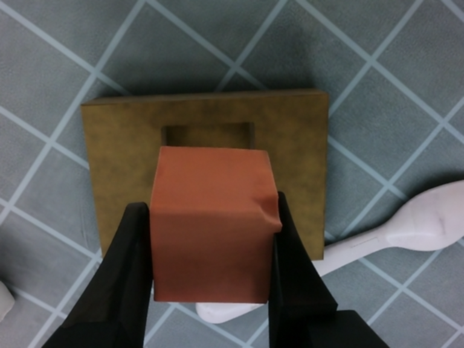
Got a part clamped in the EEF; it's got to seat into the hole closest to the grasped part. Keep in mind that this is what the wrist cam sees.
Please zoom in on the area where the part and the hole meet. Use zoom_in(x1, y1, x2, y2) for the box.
zoom_in(90, 60, 350, 320)
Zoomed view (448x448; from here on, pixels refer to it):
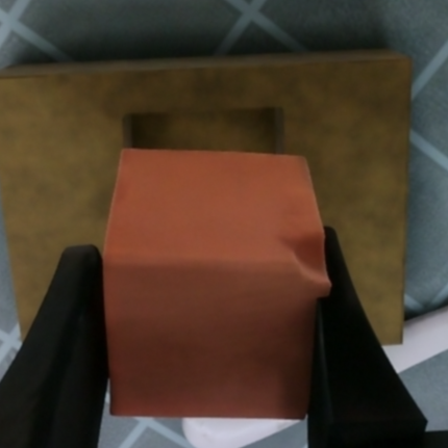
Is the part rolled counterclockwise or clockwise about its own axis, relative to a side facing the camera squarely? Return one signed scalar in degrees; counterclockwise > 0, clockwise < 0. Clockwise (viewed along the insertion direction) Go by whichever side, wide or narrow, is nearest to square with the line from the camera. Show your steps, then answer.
Across its leading end, its midline runs from [117, 221] to [294, 229]
Square to the camera, that would run from [117, 226] to [295, 224]
So it's rolled about 4° clockwise
Answer: -4
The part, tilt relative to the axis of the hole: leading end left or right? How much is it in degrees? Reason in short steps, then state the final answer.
Leading end at [207, 225]
30 mm back along its center line: [207, 326]
If it were straight, that would be at [209, 286]
The difference has a component of 2.6 px left
At about 6.03 px/mm, that's 2.6 / 6.03 = 0.4 mm
Its rear end leans asin(0.4 / 30) = 1° that way, so its leading end points right
Answer: Right, 1 deg
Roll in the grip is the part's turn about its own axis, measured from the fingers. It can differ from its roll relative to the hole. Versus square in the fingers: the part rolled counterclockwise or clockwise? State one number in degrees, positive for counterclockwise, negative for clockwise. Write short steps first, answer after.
Across its leading end, its midline runs from [117, 221] to [294, 229]
Square in the fingers, that would run from [118, 229] to [295, 221]
So it's rolled about 6° clockwise
Answer: -6
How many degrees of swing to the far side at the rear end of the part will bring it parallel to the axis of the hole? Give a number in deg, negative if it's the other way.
-15
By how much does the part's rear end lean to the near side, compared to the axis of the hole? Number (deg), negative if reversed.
-15
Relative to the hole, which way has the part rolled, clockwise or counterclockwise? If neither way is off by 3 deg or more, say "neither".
Clockwise
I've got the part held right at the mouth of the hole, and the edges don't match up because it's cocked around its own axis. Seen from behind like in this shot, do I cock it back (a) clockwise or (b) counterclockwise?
b
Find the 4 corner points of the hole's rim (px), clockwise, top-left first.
[117, 114], [284, 106], [287, 256], [131, 265]
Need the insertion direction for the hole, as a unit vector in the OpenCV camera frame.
[-0.06, -0.29, 0.95]
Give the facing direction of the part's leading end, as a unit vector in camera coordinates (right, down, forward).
[-0.05, -0.54, 0.84]
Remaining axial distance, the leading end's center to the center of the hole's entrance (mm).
26.6 mm
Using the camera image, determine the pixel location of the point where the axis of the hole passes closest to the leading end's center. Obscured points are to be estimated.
[206, 224]
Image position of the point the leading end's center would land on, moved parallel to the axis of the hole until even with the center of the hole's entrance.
[205, 188]
